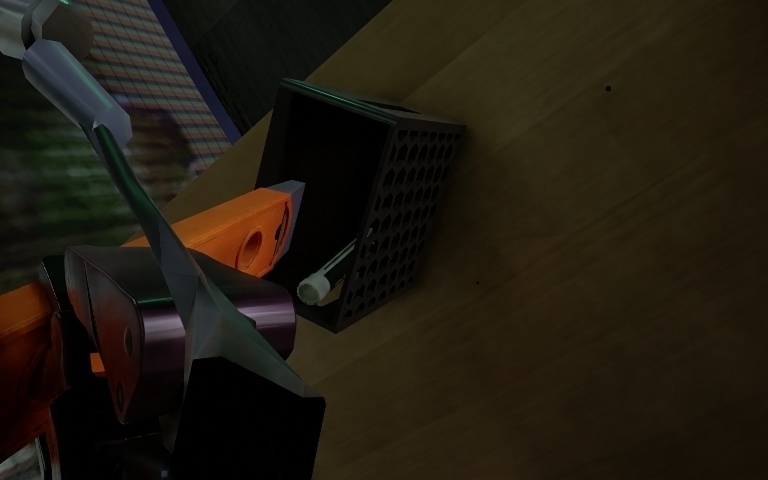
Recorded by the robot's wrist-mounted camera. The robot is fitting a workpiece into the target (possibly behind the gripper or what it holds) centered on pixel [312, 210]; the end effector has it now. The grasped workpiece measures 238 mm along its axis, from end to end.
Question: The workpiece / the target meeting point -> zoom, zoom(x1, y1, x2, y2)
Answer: zoom(20, 10, 450, 440)
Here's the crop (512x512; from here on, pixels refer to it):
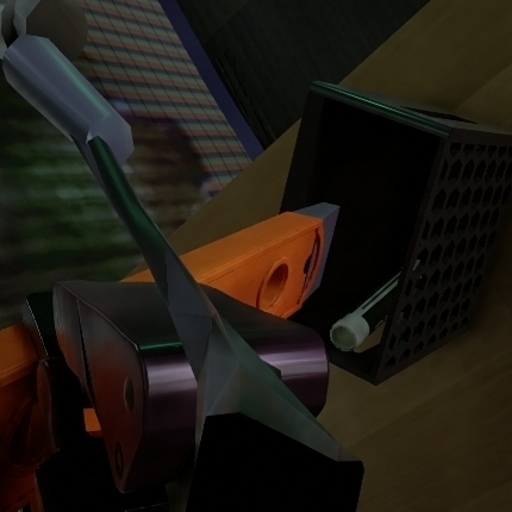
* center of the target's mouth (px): (348, 238)
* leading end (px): (321, 244)
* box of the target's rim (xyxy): [268, 96, 441, 376]
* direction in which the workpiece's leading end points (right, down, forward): [0.24, -0.27, 0.93]
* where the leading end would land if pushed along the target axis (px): (343, 240)
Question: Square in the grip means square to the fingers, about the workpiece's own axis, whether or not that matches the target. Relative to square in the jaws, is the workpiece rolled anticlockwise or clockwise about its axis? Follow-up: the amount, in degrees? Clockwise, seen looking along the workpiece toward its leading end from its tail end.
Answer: 1° clockwise
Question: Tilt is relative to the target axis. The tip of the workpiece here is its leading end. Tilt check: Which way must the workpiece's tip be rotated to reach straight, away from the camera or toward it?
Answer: The tip must be rotated 8° toward the camera.
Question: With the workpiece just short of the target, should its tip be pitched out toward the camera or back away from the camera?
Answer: Out toward the camera
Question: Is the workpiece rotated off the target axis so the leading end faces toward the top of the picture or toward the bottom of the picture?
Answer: up
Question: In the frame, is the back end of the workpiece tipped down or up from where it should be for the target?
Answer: down
